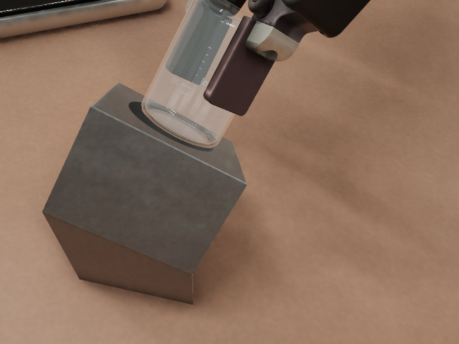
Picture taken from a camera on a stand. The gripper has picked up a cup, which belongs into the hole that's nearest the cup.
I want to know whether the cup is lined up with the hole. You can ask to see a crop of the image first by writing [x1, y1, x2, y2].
[50, 0, 280, 230]
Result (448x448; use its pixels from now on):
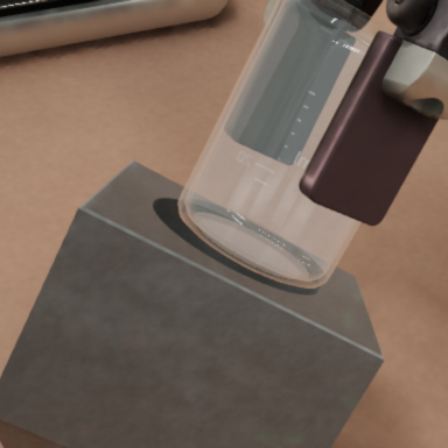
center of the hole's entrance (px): (239, 245)
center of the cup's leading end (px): (248, 250)
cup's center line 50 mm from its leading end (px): (343, 76)
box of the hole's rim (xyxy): [153, 198, 319, 294]
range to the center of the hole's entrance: 21.0 cm
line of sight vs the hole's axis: 76.2°
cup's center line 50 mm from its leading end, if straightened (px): (342, 75)
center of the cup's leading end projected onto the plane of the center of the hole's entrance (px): (248, 251)
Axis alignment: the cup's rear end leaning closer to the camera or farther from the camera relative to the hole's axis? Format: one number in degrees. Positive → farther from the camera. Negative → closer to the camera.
+0.8
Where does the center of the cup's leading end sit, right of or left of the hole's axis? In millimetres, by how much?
right, 2.9 mm
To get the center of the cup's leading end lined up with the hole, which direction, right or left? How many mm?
left, 2.9 mm
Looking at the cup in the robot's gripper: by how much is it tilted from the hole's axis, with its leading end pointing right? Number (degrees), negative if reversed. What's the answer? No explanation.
-0.2
